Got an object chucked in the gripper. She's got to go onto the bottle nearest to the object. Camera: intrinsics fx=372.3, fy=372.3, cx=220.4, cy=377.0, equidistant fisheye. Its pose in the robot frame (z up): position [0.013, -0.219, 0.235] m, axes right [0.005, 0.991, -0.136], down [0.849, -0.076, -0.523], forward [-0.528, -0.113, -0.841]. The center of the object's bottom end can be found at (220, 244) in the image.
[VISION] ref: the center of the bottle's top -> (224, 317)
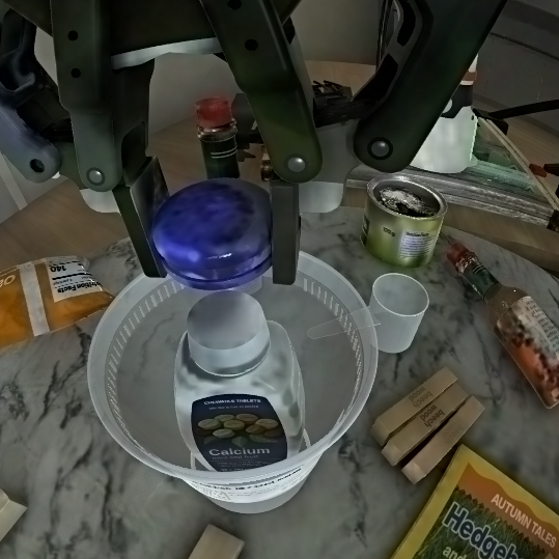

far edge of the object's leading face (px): (213, 209)
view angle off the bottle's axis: 42 degrees
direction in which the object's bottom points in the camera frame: [0.16, 0.44, 0.89]
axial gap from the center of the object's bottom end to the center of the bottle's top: 33.0 mm
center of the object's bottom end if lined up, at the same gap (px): (211, 252)
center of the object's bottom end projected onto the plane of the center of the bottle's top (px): (232, 310)
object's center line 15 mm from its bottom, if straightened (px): (213, 207)

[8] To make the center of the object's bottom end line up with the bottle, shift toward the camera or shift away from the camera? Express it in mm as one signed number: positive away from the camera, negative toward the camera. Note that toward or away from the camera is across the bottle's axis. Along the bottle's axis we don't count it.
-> -3.2

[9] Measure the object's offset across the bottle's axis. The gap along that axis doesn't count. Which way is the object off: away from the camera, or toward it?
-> away

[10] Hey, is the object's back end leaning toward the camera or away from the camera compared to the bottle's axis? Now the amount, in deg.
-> toward, 5 degrees

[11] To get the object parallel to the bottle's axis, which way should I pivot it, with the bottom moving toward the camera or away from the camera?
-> toward

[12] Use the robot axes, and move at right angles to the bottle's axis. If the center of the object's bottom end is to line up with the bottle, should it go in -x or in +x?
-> +x

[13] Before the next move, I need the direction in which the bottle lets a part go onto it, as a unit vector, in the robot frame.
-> [0.00, 0.00, -1.00]

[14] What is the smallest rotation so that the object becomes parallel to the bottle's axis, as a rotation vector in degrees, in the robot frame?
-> [-1, -6, 0]

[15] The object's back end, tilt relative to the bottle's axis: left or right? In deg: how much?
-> left, 2 degrees

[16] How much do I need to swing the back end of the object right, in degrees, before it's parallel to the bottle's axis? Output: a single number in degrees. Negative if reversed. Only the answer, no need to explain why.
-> 2

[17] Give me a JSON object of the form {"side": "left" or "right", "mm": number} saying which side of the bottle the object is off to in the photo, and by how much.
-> {"side": "right", "mm": 3.4}

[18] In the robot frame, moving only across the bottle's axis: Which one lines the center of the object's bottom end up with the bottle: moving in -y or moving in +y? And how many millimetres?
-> -y, 3.0 mm
